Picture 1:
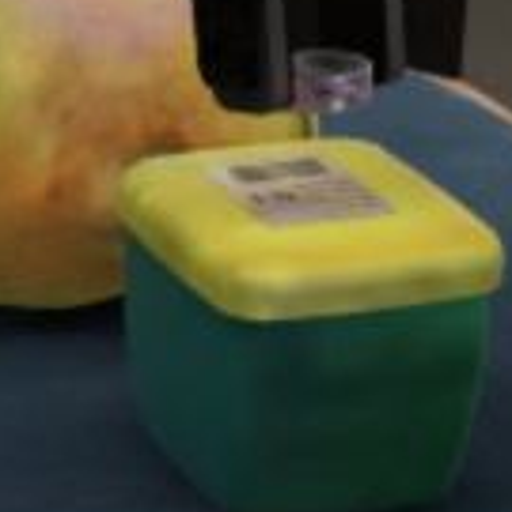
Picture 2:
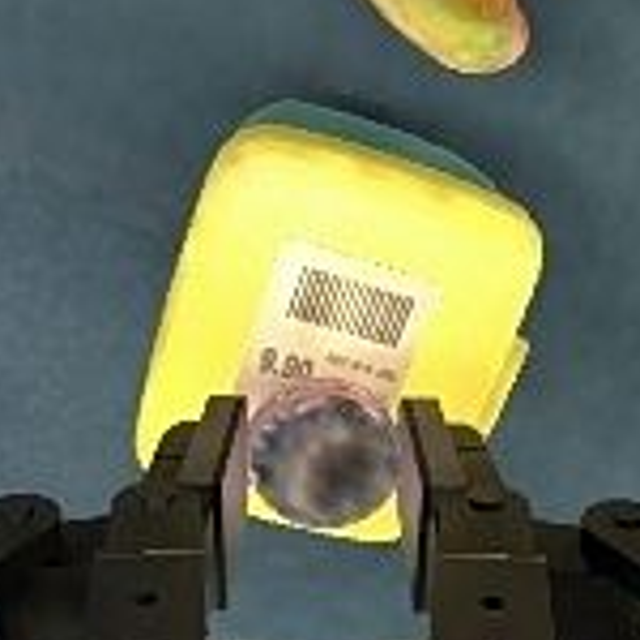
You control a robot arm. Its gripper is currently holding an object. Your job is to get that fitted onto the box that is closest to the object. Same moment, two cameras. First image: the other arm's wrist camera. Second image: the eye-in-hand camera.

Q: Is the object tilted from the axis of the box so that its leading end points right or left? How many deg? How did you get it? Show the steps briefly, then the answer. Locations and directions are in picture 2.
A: Leading end at (322, 444)
10 mm back along its center line: (321, 473)
If it were straight, that would be at (322, 476)
The difference has a component of 0.9 px left
At about 5.72 px/mm, that's 0.9 / 5.72 = 0.2 mm
Its rear end leans asin(0.2 / 10) = 1° that way, so its leading end points right
Answer: Right, 1°
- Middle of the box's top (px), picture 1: (306, 191)
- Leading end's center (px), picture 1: (310, 98)
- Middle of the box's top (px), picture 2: (328, 375)
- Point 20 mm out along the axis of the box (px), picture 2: (329, 429)
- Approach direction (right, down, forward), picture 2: [0.01, -0.38, 0.92]
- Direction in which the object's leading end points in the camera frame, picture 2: [0.03, -0.30, 0.95]
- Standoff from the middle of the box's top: 23.3 mm
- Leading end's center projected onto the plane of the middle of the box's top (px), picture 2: (322, 380)
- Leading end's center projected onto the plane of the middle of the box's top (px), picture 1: (305, 194)
